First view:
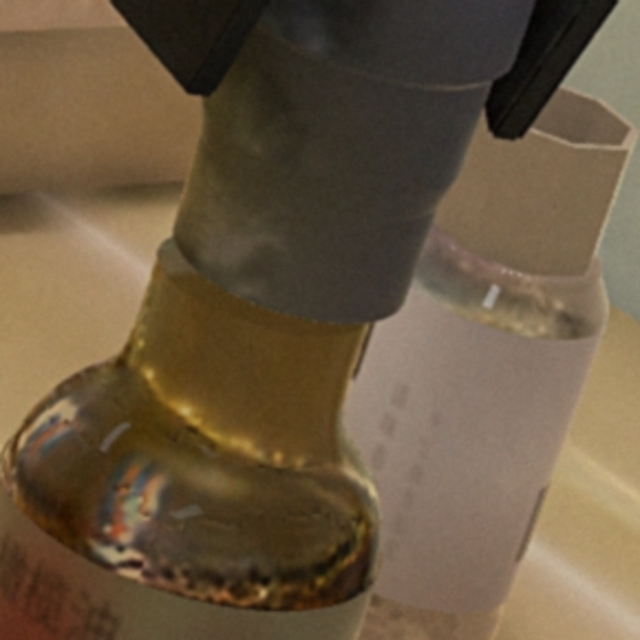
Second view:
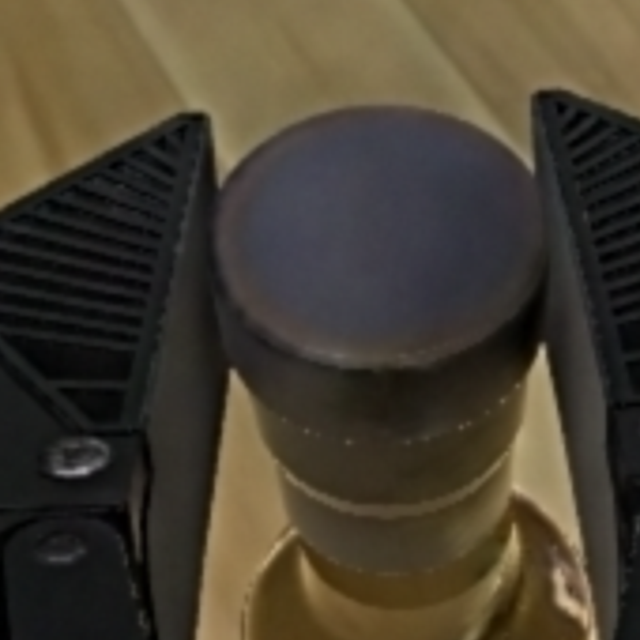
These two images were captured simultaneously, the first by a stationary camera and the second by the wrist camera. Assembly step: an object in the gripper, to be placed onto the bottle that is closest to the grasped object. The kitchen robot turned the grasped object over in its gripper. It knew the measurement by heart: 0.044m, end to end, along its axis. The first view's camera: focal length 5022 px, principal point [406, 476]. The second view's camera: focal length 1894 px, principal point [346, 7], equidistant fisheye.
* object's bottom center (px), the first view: [288, 266]
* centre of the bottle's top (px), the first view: [265, 282]
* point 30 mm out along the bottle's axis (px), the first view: [343, 37]
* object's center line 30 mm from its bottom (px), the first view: [366, 21]
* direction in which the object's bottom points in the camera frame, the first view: [-0.29, 0.86, 0.43]
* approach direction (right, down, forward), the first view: [-0.29, 0.87, 0.40]
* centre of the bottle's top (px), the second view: [404, 512]
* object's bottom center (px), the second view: [395, 474]
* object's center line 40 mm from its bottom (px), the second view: [375, 257]
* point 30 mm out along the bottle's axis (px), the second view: [388, 369]
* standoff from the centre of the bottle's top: 4 mm
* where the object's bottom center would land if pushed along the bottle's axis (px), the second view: [397, 490]
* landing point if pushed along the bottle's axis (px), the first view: [279, 295]

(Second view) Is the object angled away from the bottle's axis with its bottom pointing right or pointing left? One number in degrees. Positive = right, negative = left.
-1

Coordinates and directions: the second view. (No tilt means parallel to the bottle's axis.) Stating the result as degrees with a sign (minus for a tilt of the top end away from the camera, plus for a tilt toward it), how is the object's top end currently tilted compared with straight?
-2°

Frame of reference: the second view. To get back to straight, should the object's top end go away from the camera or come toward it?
Toward

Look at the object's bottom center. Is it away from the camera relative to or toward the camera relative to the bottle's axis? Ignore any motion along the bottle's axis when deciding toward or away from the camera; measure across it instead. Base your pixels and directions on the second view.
away

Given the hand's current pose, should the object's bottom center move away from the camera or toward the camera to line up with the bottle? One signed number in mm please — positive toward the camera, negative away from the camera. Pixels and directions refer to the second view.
3

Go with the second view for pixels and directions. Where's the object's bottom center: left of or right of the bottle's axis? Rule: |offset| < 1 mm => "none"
none
